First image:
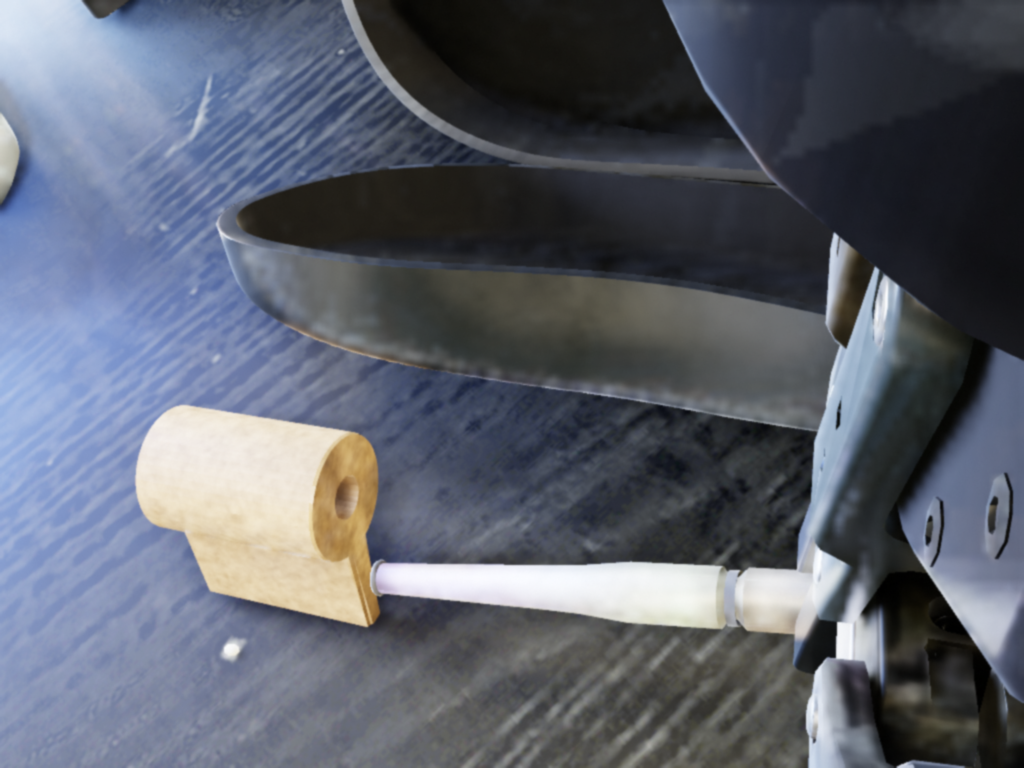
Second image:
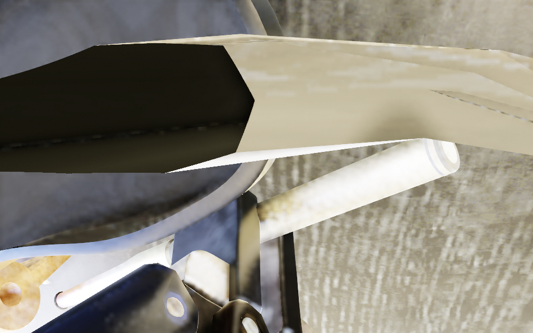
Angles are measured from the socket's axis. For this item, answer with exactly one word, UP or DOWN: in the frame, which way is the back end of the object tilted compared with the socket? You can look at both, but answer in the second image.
UP
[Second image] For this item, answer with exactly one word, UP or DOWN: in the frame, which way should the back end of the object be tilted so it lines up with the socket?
DOWN
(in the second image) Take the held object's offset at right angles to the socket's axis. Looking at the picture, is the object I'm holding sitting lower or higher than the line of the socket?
lower
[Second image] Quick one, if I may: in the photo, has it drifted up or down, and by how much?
Down, 7.3 mm
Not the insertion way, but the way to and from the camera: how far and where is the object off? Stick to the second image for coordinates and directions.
10.1 mm too far from the camera
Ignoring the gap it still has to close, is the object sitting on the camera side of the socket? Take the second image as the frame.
No
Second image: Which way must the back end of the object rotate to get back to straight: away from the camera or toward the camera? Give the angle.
Away from the camera, 7°
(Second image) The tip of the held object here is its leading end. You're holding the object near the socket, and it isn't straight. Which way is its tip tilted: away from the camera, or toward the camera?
away
